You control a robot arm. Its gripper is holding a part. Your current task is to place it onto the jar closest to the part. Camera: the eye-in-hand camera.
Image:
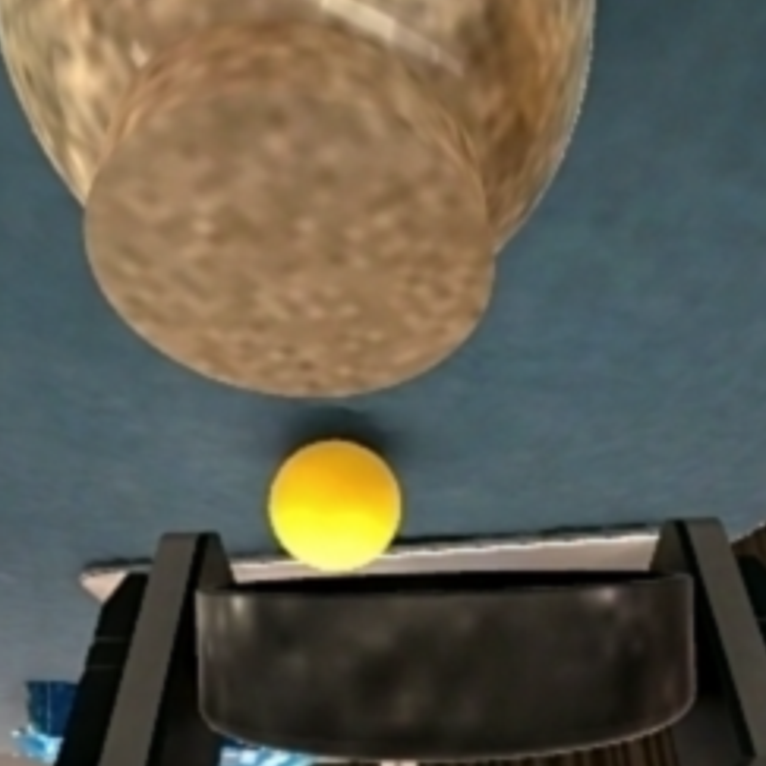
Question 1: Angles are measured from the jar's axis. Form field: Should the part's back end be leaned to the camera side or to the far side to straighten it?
The back end should be leaned 25° to the camera side.
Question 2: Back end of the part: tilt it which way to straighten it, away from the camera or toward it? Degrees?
Toward the camera, 25°
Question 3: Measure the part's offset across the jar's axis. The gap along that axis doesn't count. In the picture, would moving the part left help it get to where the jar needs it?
Yes
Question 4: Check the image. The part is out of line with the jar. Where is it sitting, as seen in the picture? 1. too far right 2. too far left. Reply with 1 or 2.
1
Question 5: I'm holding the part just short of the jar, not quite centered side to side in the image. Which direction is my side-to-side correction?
Leftward.
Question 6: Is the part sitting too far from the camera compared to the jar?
Yes
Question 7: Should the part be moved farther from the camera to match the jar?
No
